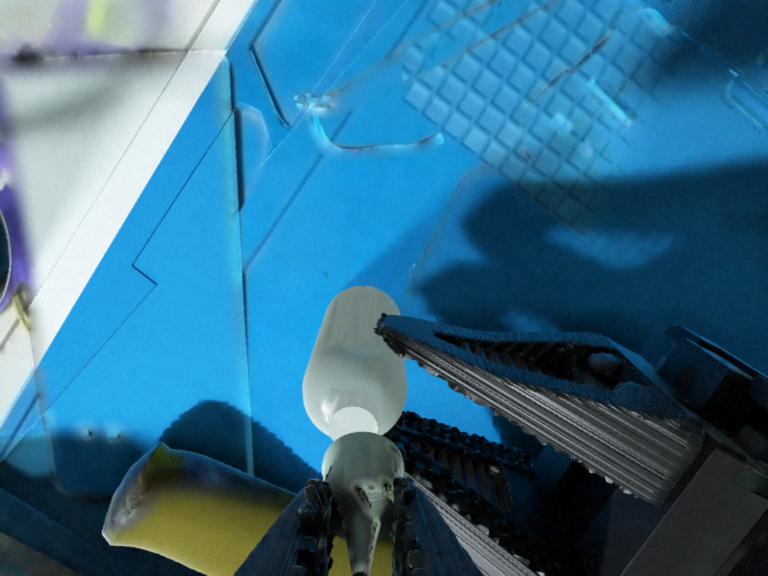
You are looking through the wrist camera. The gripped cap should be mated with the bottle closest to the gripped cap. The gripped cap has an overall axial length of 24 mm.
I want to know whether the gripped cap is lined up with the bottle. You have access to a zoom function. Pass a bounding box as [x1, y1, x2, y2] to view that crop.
[260, 280, 550, 570]
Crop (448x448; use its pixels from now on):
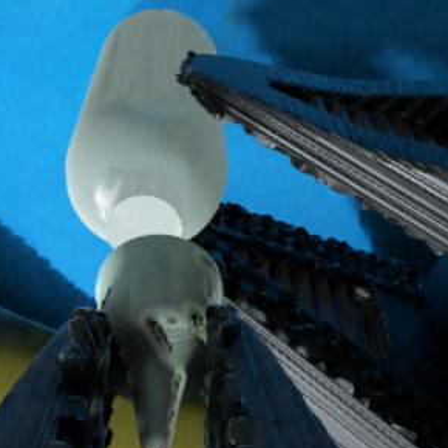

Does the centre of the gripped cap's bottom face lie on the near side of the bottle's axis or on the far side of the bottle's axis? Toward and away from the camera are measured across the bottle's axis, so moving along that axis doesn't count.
Near side

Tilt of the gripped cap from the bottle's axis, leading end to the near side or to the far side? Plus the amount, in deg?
Near side, 7.7°

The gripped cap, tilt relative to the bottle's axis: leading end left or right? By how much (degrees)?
Left, 1.3°

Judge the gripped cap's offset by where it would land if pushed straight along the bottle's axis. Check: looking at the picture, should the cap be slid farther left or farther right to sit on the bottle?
Farther left

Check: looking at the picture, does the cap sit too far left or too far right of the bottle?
Too far right
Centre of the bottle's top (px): (144, 229)
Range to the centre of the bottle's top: 12.8 cm
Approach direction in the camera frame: [0.00, -0.26, 0.96]
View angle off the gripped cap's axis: 40.5°
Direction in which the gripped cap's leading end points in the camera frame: [-0.01, -0.39, 0.92]
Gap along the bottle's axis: 20.7 mm
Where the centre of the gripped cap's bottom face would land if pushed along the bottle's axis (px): (164, 202)
